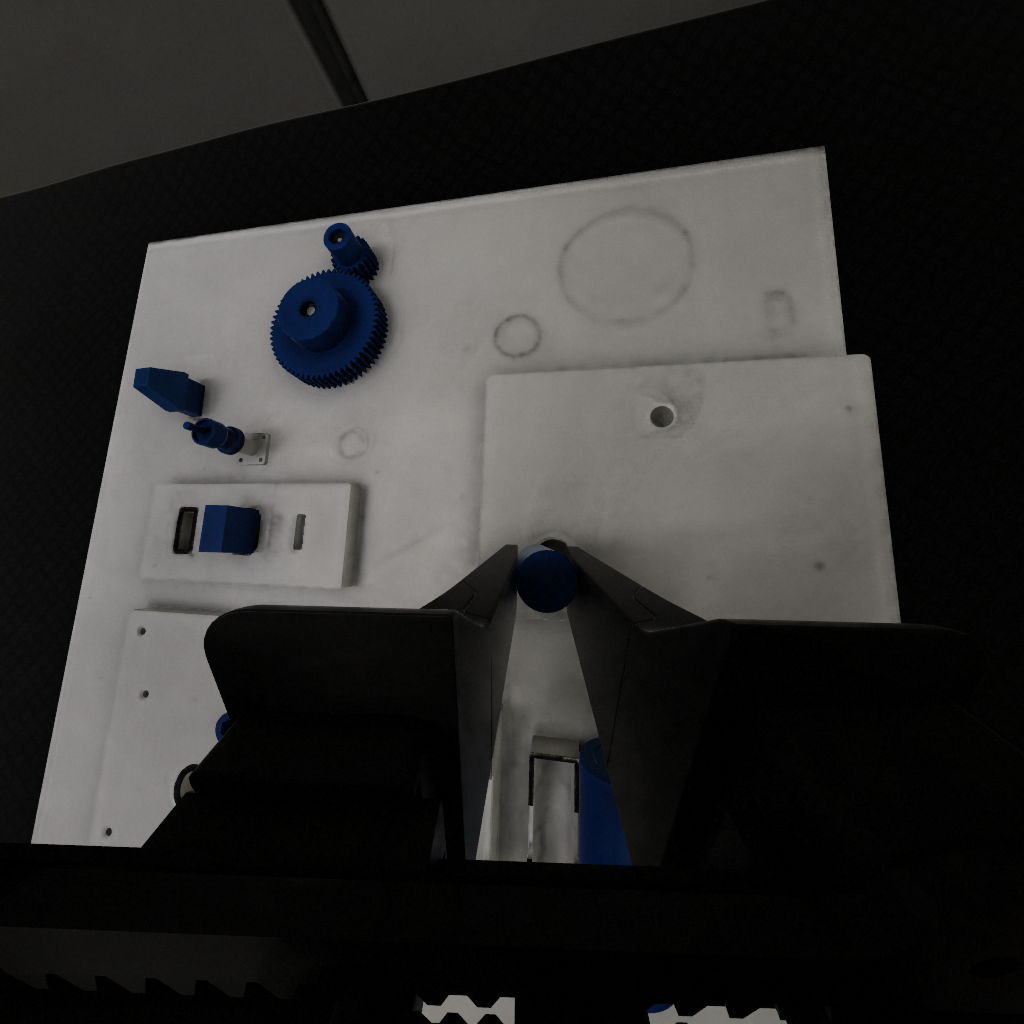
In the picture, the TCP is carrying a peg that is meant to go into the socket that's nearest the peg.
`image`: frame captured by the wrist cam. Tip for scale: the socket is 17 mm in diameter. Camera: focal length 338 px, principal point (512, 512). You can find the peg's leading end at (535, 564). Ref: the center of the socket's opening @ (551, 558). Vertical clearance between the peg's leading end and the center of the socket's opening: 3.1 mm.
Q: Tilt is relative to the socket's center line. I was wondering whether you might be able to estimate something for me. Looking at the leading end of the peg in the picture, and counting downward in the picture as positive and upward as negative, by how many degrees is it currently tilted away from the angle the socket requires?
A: -4°
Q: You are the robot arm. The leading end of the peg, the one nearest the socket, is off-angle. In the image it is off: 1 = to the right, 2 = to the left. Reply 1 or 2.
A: 2
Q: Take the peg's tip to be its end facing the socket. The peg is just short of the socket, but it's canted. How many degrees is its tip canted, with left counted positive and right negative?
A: +8°
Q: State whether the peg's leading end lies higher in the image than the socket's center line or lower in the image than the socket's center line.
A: Lower
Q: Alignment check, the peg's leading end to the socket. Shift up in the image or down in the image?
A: Up
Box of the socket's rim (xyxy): [531, 537, 573, 580]
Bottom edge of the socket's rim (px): (552, 580)
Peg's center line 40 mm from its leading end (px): (544, 577)
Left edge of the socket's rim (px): (530, 558)
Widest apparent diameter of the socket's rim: 43 px
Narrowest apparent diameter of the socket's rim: 42 px
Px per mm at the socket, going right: 2.5
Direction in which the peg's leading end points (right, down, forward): [0.01, 0.06, 1.00]
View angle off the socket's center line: 2°
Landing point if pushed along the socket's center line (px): (536, 564)
